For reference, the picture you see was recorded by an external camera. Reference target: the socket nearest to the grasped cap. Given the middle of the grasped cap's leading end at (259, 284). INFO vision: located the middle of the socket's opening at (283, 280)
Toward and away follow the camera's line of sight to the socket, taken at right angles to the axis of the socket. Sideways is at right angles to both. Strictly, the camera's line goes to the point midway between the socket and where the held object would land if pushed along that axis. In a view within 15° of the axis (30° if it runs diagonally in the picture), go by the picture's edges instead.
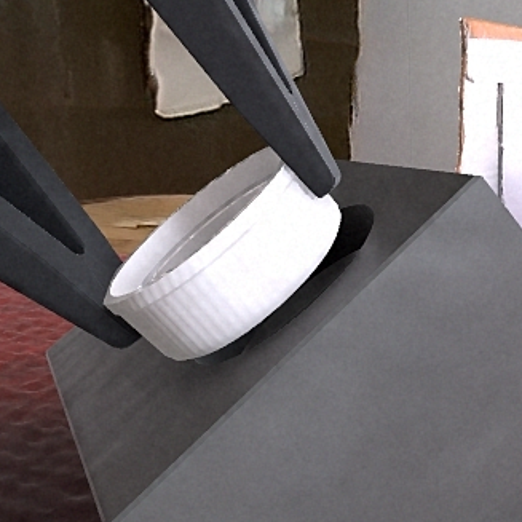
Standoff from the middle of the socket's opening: 2 mm
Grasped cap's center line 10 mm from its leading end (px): (214, 237)
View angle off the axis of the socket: 73.4 degrees
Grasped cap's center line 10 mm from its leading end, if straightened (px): (214, 236)
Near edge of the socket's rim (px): (309, 305)
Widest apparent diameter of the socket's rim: 232 px
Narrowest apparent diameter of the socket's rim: 66 px
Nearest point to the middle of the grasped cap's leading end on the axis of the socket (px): (276, 272)

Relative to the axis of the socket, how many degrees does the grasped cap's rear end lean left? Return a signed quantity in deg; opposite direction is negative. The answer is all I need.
+0.4

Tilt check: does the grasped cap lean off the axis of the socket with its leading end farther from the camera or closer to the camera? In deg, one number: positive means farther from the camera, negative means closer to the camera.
-0.3
